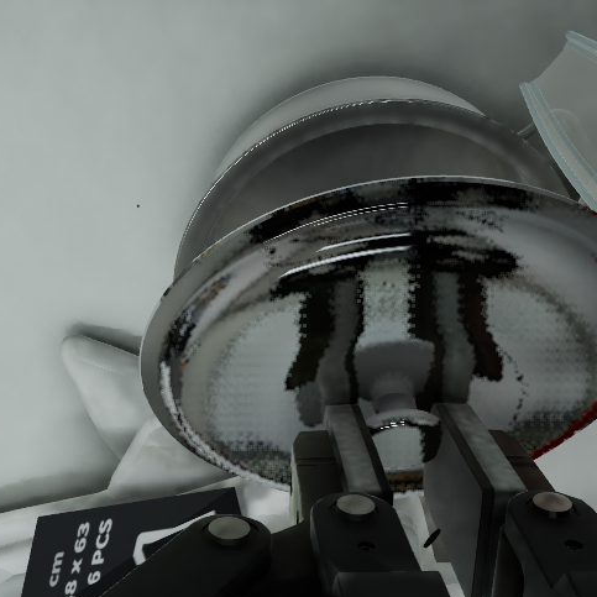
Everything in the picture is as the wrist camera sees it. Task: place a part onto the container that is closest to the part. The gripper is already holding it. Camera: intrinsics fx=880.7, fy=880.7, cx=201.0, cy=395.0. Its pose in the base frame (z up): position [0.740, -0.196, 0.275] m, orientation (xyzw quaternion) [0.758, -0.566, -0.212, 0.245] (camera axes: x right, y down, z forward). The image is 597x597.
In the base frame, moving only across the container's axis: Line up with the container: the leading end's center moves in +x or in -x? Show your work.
Move right ≈ -0.1 mm, along [0.54, -0.84, 0.00]
Move away from the camera ≈ 15.1 mm, along [-0.84, -0.54, 0.00]
x: -0.1 × 0.54 + 15.1 × -0.84 = -12.7 mm
So: -x
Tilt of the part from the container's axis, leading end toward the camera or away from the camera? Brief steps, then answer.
Leading end at [388, 368]
10 mm back along its center line: [394, 410]
If it were straight, that would be at [395, 400]
The difference has a component of 12.0 px away from the camera
At about 4.14 px/mm, that's 12.0 / 4.14 = 2.9 mm
Its back end leans asin(2.9 / 10) = 17° that way, so its leading end points toward the camera
So: toward
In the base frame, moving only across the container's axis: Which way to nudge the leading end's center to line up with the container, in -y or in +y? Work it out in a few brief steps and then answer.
Move right ≈ -0.1 mm, along [0.54, -0.84, 0.00]
Move away from the camera ≈ 15.1 mm, along [-0.84, -0.54, 0.00]
y: -0.1 × -0.84 + 15.1 × -0.54 = -8.1 mm
So: -y
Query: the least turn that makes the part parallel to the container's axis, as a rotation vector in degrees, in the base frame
[-7, 16, 0]
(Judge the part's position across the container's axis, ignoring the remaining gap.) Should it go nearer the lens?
No
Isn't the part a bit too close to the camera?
Yes
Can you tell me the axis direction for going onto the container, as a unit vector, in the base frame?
[0.00, 0.00, -1.00]
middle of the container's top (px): [373, 299]
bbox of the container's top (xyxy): [175, 97, 584, 449]
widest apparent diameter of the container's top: 416 px
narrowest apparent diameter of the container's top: 346 px
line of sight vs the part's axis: 54 deg
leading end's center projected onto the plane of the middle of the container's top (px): [362, 247]
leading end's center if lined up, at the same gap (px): [400, 426]
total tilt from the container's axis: 17 deg
